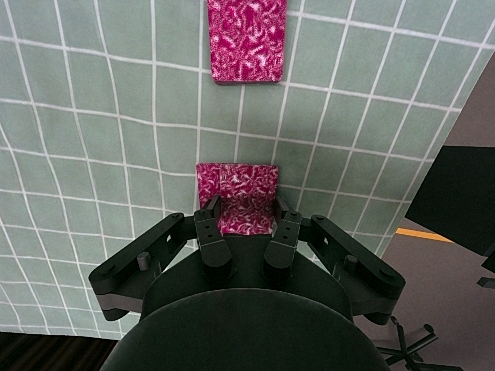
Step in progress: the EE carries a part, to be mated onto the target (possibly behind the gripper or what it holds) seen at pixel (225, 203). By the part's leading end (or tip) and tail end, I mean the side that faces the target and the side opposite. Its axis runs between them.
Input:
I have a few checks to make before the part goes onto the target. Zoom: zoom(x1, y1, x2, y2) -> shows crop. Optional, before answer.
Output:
zoom(130, 90, 320, 280)
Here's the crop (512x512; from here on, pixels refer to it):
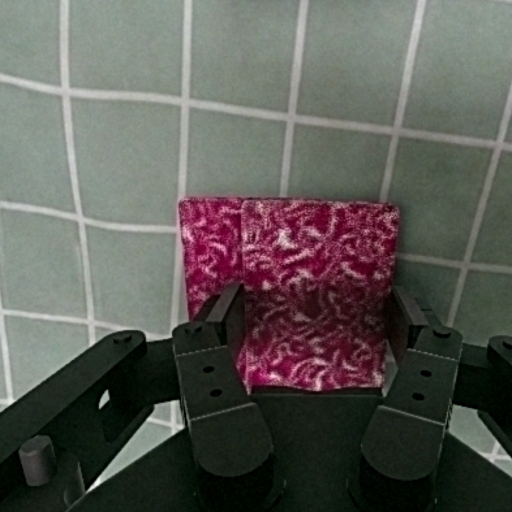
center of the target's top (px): (256, 304)
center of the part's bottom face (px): (316, 308)
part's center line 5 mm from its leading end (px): (316, 313)
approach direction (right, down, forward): [0.00, -0.31, 0.95]
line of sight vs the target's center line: 26°
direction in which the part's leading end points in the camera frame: [0.00, -0.29, 0.96]
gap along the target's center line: 3.6 mm
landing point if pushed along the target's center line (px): (316, 304)
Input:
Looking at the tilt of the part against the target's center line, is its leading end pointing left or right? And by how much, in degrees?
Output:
0°
